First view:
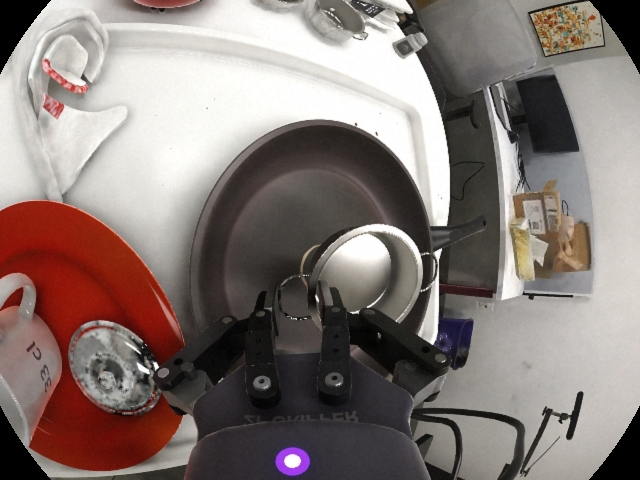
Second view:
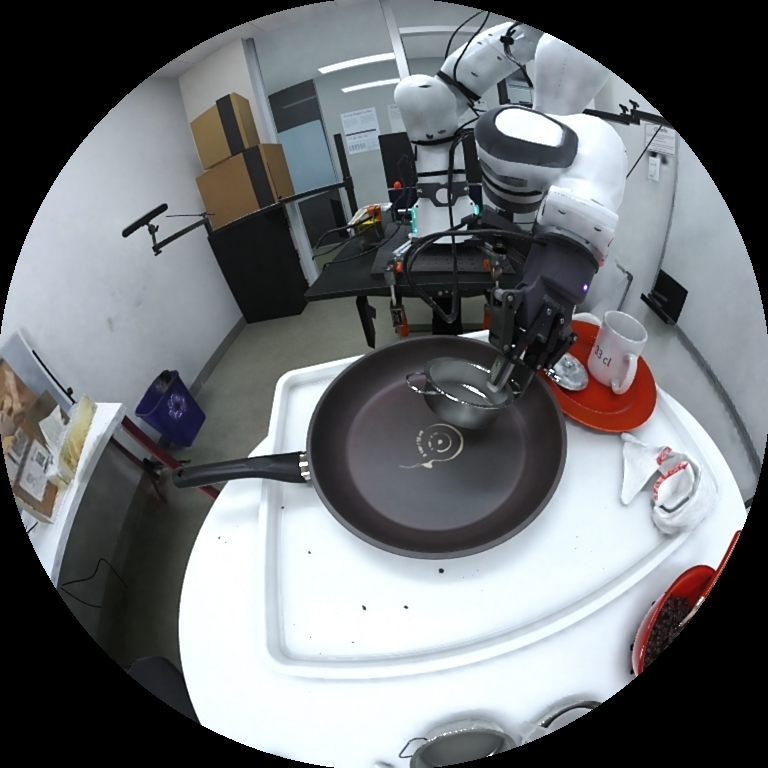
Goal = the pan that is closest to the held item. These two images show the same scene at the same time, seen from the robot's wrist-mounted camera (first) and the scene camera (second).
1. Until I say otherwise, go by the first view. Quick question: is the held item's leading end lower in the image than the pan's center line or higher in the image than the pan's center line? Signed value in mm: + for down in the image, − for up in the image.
0.0
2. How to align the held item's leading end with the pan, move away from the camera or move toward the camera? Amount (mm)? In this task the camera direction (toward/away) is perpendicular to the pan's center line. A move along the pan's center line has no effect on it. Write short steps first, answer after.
The first view: leading end at (354, 274), pan at (358, 275)
The second view: leading end at (460, 404), pan at (436, 417)
Let g be the gap along the axis, d the offset away from the first view's camera, and s the offset downward in the first view
s ≈ 0.0 mm
In the first view it looks -3.6 mm out along the axis: 0.71 g + 0.7 d = -3.6
In the second view it looks 26.9 mm across the axis (right is positive): -1.0 d + 0.03 s = 26.9
Solving: g = 21.5 mm, d = -26.9 mm
Answer: Away, 26.9 mm
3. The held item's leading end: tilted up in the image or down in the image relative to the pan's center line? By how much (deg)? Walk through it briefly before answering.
Leading end at (354, 274)
30 mm back along its center line: (370, 288)
If it were straight, that would be at (381, 278)
The difference has a component of 11.4 px down in the image
At about 1.32 px/mm, that's 11.4 / 1.32 = 8.6 mm
Its back end leans asin(8.6 / 30) = 17° that way, so its leading end points up in the image
Answer: Up, 17°
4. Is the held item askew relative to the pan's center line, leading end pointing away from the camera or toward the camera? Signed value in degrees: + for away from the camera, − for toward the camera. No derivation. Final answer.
17
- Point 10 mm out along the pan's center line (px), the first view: (365, 276)
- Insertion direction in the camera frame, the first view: [-0.59, 0.01, 0.81]
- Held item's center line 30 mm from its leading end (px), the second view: (469, 381)
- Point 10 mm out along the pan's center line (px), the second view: (436, 411)
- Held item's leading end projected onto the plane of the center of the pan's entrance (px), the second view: (459, 416)
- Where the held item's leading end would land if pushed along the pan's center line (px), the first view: (338, 272)
